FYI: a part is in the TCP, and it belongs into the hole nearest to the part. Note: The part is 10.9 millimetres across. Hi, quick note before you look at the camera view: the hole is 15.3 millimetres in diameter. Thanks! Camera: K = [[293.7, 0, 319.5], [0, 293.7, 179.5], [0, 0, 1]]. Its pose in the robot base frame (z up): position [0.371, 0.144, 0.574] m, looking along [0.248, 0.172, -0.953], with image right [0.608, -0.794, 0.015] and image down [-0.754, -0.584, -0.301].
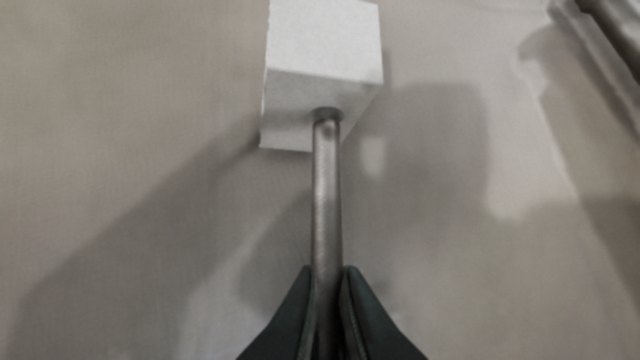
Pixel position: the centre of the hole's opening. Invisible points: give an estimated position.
[326, 116]
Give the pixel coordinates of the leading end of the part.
[326, 125]
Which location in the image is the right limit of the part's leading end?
[340, 124]
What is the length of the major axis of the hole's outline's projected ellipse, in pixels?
37 px
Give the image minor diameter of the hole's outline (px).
19 px
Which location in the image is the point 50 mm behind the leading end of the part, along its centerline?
[326, 254]
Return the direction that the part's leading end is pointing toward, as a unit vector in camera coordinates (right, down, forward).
[0.00, -0.93, 0.36]
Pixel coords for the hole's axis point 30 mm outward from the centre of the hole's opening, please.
[326, 186]
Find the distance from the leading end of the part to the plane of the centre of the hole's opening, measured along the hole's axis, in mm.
5.6 mm
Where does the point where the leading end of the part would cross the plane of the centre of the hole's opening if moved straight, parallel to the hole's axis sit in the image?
[326, 112]
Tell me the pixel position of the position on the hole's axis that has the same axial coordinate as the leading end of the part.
[326, 128]
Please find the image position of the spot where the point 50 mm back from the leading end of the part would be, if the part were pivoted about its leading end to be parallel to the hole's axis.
[326, 255]
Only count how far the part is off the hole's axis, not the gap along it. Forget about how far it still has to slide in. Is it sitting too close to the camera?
Yes
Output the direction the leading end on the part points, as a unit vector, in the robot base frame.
[0.79, 0.60, -0.06]
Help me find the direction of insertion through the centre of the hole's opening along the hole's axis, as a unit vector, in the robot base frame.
[0.80, 0.61, 0.00]
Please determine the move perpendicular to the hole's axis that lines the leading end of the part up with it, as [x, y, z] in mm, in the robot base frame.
[0.1, -0.1, -3.2]
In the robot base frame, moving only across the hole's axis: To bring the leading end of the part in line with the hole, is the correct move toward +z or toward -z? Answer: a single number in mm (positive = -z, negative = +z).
3.2
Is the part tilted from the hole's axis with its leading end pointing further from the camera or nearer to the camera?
Further
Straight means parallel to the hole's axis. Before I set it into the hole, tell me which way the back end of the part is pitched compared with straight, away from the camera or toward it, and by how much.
Toward the camera by 4°
